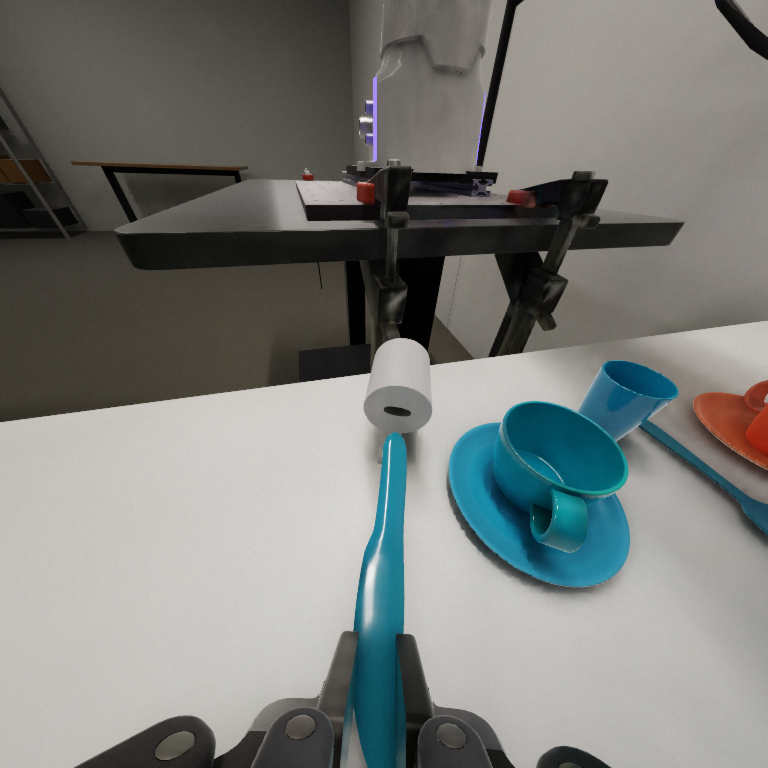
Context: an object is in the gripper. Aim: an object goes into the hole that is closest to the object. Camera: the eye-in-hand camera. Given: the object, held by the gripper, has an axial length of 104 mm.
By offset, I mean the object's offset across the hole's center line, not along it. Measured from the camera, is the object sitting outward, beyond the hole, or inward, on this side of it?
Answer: Outward
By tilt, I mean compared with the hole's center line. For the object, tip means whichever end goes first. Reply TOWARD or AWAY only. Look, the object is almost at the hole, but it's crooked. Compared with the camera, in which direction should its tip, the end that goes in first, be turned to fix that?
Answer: AWAY
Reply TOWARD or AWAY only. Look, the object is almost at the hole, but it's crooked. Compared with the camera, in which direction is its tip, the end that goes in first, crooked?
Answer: TOWARD
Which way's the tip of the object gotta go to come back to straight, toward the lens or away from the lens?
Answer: Away
